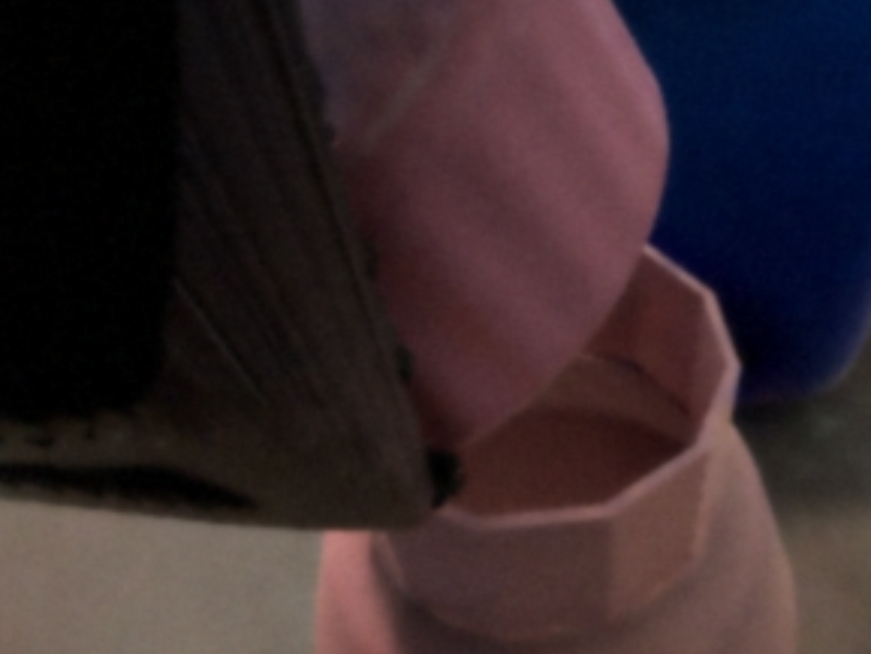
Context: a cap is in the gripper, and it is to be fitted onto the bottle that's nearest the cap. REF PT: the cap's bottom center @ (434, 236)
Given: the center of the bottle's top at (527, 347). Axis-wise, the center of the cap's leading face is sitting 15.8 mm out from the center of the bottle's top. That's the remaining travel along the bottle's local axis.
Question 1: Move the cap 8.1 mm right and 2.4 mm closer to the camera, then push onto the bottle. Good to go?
Not yet. Tilt the cap's tail end 28.6° right and 7.4° farther from the camera, pivoting on its bottom. Then make that move, and slide it straight on.
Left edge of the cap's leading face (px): (249, 344)
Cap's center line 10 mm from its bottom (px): (369, 177)
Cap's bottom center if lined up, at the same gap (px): (515, 239)
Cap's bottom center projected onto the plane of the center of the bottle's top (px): (455, 343)
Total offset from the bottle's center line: 8.5 mm
